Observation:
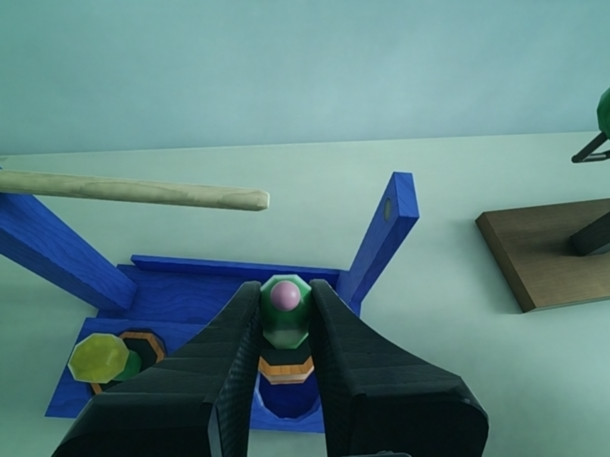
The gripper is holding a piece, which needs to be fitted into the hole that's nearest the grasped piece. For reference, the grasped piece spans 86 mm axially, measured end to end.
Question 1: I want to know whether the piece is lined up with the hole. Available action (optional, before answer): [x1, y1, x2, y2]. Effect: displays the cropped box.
[180, 237, 400, 457]
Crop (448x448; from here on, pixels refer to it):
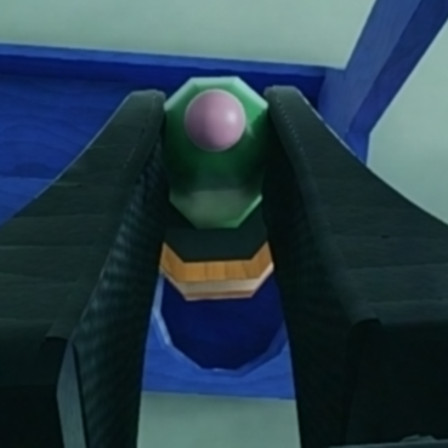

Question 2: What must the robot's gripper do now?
Shift the piece 3.0 mm to the right and 14.1 mm toward the bottom of the picture. Then push it straight in.
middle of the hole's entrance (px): [225, 285]
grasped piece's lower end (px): [217, 217]
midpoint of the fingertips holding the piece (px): [215, 133]
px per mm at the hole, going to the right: 3.3

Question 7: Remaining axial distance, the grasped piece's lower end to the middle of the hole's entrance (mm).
Unclear from nearly end-on: probably 18 to 40 mm. A side view would help.
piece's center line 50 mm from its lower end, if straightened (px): [218, 169]
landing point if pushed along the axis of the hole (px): [216, 236]
